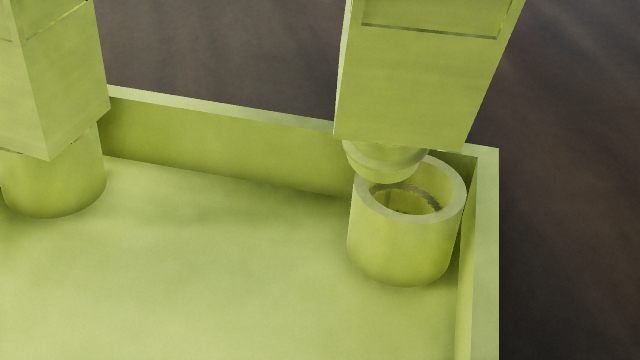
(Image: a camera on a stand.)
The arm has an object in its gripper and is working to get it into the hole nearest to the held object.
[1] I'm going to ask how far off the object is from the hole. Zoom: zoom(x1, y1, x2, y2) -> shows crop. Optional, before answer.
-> zoom(270, 0, 610, 340)
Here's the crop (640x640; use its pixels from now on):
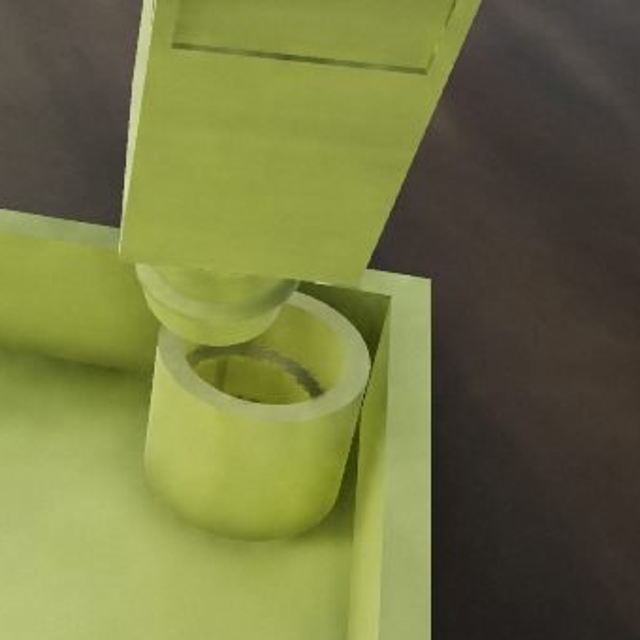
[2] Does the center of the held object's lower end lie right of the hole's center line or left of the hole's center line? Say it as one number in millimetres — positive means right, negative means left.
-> -8.8
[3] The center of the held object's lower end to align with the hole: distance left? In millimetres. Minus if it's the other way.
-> -8.8
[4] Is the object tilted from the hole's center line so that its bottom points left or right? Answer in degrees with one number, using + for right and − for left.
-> -4
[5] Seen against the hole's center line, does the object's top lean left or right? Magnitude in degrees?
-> 4 deg right
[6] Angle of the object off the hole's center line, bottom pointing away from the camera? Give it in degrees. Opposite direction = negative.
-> +18
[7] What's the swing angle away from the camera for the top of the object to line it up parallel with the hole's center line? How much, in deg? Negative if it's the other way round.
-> +18
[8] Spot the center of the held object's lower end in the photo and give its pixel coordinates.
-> (212, 288)
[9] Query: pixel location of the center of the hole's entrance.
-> (263, 348)
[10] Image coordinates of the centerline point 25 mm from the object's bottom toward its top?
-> (241, 180)
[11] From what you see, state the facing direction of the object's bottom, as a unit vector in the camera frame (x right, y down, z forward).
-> [-0.07, 0.53, 0.85]
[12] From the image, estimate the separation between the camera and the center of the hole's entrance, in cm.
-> 19.6 cm
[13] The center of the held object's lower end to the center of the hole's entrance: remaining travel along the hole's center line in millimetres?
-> 10.3 mm
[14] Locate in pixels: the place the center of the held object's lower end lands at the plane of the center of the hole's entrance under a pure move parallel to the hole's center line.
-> (204, 342)
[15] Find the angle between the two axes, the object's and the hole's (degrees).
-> 18
